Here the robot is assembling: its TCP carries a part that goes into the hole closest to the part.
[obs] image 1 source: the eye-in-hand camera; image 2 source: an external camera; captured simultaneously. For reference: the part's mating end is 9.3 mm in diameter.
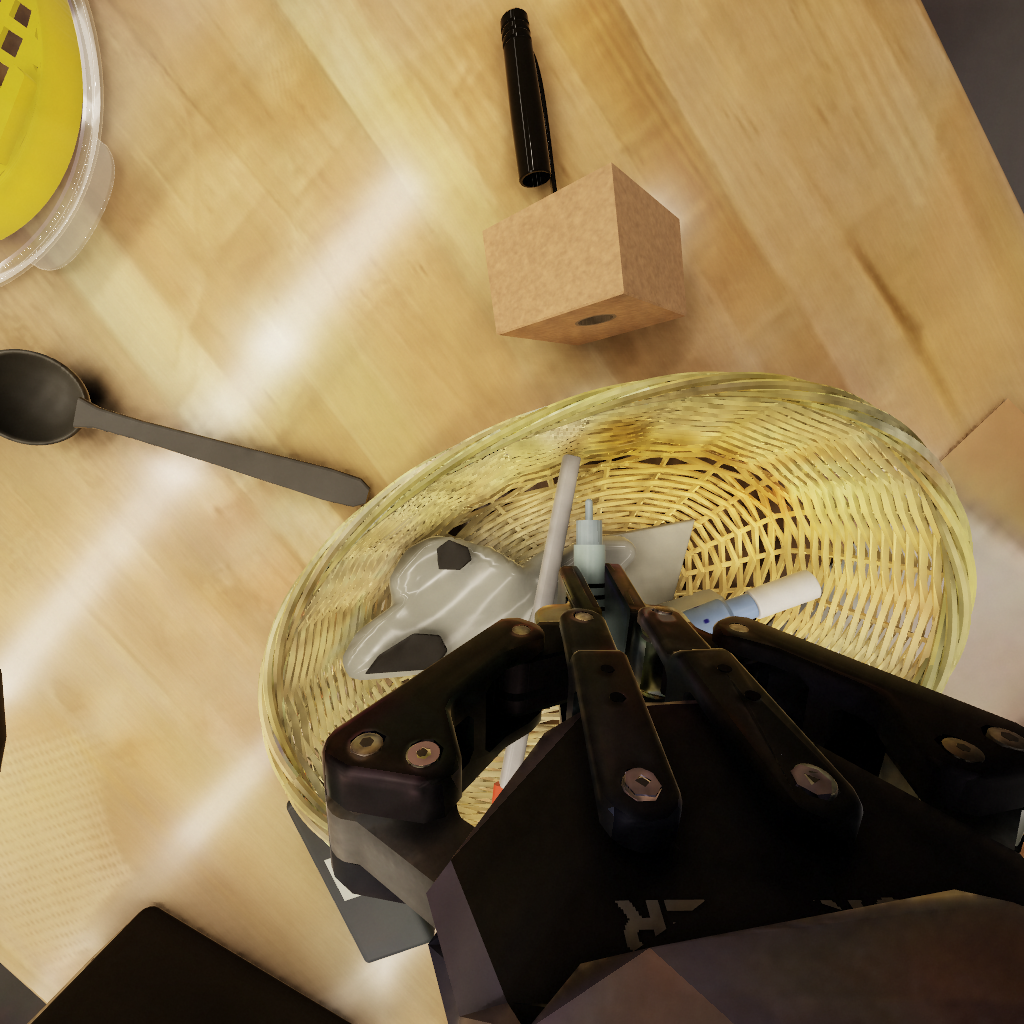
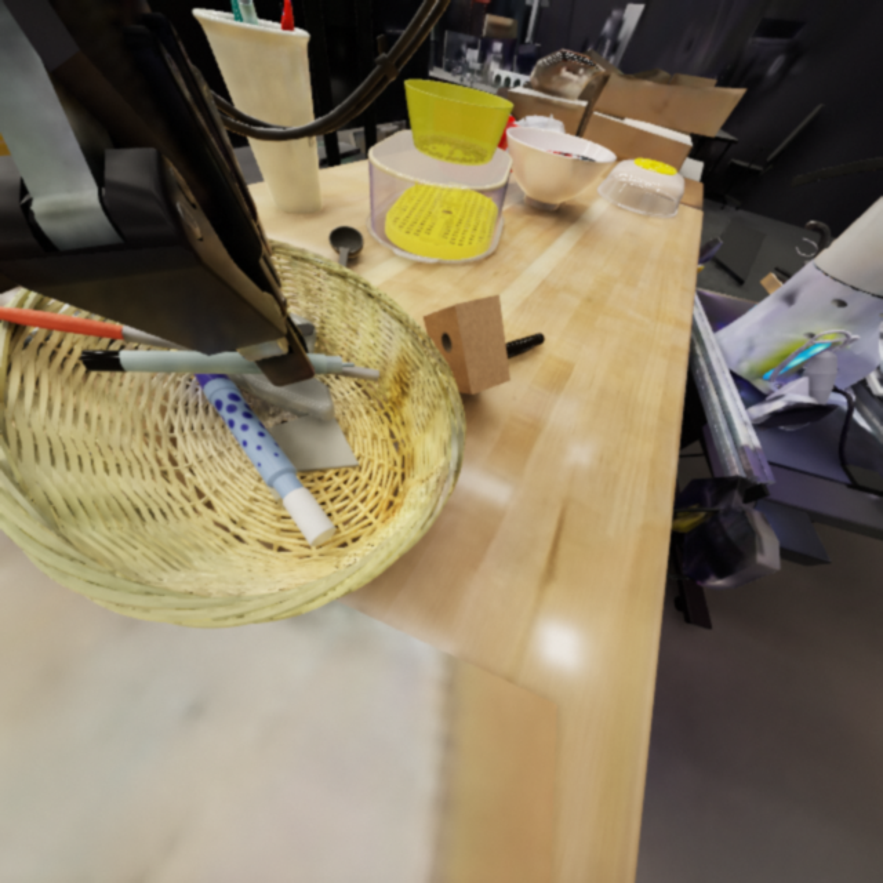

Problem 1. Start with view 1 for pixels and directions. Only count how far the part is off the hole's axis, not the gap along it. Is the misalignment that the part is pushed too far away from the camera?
Yes

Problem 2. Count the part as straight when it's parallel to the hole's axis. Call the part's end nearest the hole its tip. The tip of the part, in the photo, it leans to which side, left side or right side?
right

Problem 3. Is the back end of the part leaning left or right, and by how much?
Left, 6°

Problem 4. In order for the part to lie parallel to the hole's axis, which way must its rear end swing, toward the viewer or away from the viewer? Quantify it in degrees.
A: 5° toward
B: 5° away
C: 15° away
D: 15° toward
C

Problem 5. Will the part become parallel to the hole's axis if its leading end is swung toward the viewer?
yes

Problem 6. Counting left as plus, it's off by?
9.0 mm

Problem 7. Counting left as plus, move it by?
-9.0 mm
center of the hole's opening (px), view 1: (595, 320)
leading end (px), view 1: (588, 498)
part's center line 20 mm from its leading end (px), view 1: (589, 553)
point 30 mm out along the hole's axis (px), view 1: (605, 412)
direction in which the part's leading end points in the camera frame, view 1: [0.00, -1.00, 0.08]
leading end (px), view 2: (354, 364)
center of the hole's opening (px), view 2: (446, 342)
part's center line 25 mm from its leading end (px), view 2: (309, 364)
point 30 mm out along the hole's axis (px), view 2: (405, 354)
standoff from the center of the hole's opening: 59.6 mm
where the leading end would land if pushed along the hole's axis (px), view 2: (439, 341)
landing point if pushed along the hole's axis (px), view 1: (568, 327)

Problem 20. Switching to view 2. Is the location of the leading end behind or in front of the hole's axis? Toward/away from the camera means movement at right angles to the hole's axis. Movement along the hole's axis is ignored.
behind

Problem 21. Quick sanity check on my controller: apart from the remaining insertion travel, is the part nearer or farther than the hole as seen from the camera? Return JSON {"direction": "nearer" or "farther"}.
{"direction": "farther"}

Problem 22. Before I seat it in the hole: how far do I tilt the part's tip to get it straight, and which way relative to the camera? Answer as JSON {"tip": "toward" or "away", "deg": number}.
{"tip": "toward", "deg": 3}

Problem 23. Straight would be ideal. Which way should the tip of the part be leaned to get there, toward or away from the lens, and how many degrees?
Toward the lens, 3°
